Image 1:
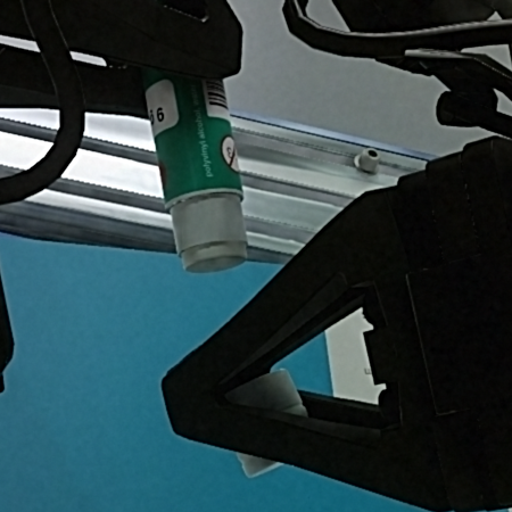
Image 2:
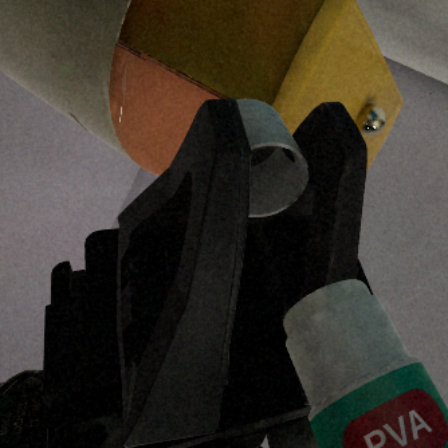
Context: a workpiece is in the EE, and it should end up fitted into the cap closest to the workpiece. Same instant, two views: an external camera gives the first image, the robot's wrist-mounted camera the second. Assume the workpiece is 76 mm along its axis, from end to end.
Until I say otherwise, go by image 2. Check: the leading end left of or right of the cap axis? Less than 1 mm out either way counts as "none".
none
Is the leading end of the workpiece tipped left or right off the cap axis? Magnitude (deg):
0 degrees
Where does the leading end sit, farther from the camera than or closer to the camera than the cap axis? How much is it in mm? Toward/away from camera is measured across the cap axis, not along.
farther, 5.1 mm
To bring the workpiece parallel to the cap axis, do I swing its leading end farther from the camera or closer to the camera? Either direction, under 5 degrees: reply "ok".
farther
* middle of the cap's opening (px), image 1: (249, 386)
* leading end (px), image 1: (216, 265)
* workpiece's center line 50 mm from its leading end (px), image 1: (180, 67)
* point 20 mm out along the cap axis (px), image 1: (214, 312)
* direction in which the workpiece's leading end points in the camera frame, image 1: [0.18, 0.98, -0.07]
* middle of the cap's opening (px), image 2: (265, 181)
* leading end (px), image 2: (323, 302)
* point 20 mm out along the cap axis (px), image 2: (295, 245)
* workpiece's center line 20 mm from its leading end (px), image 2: (378, 417)
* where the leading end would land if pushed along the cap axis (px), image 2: (274, 197)
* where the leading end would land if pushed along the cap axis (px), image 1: (269, 377)
